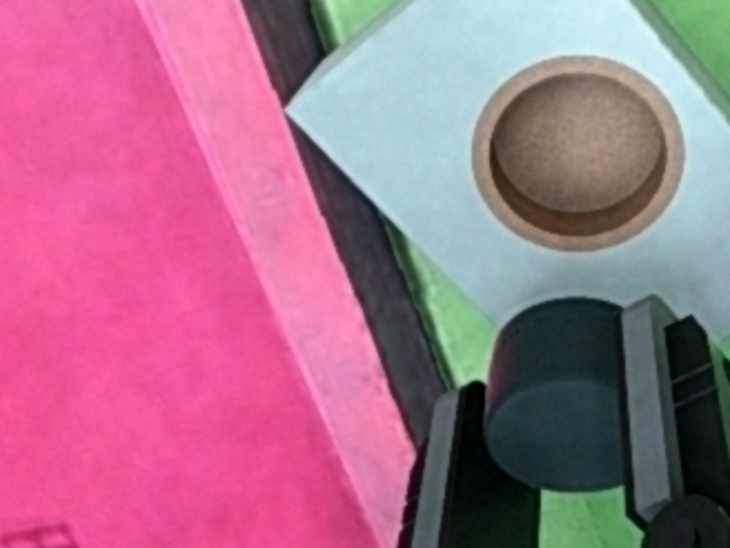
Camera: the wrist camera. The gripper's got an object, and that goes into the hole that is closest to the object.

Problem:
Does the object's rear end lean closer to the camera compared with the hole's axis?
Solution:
no

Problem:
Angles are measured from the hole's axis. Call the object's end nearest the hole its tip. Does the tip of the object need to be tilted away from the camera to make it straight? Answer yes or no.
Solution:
yes

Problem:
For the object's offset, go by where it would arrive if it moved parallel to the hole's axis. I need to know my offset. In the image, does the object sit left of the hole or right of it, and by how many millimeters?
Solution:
Left of it, 0.7 mm

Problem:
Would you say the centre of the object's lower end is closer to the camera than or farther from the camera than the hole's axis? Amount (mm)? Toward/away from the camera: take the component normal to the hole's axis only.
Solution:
farther, 23.6 mm

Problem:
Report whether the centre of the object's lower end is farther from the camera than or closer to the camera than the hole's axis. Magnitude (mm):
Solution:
farther, 23.6 mm
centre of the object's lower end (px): (576, 354)
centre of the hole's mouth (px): (578, 156)
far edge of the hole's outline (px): (579, 237)
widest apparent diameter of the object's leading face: 168 px
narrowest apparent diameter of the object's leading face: 116 px
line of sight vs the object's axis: 49°
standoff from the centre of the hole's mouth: 30.3 mm
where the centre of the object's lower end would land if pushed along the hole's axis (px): (575, 263)
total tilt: 14°
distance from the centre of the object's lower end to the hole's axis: 23.6 mm
